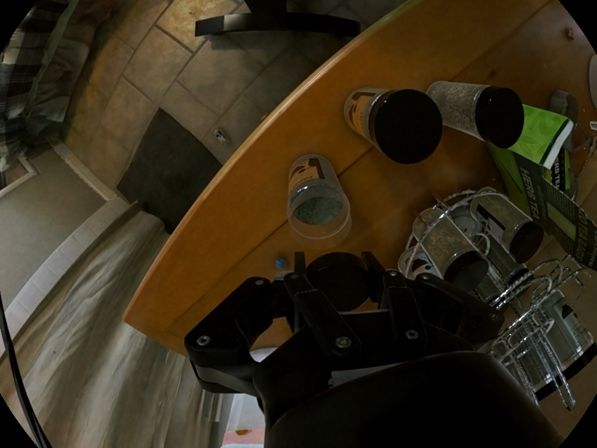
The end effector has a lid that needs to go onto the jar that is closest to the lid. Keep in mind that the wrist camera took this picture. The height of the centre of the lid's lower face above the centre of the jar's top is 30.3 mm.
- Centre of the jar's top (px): (318, 213)
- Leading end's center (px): (335, 279)
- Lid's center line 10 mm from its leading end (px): (337, 289)
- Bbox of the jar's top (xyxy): [286, 184, 349, 239]
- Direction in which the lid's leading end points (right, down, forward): [0.00, -0.46, 0.89]
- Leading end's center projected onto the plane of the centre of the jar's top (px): (330, 250)
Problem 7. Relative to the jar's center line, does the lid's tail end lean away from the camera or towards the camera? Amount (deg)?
Towards, 5 degrees
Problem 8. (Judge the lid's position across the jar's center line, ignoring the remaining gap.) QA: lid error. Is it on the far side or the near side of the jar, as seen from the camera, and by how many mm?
Far side, 33.9 mm
